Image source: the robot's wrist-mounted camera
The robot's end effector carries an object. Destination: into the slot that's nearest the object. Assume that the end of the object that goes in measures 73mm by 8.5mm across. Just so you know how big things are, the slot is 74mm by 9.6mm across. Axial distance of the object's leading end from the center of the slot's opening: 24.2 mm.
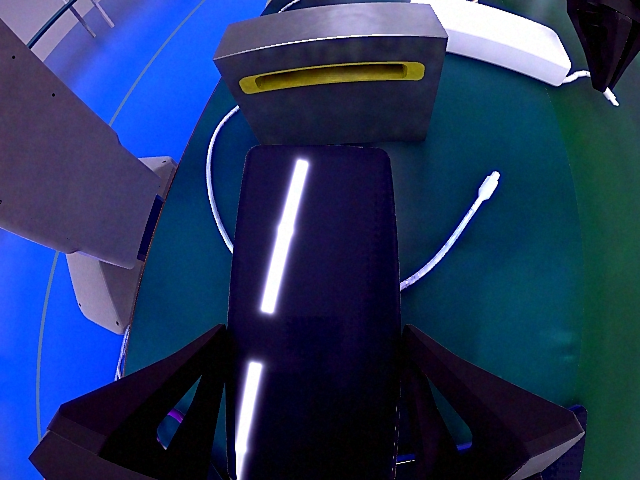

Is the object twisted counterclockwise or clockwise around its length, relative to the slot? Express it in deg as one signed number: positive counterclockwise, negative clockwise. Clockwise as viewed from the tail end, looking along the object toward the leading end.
-9.6

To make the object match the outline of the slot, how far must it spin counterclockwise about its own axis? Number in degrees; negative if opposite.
9.6

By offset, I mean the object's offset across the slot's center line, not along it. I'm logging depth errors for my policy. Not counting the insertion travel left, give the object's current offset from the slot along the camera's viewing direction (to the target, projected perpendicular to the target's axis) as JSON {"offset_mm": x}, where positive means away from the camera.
{"offset_mm": 29.1}

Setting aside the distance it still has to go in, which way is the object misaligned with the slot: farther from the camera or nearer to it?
Farther
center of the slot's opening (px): (329, 74)
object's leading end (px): (318, 147)
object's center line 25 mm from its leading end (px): (317, 190)
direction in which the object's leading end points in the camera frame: [0.02, -0.95, 0.30]
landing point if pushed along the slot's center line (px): (319, 113)
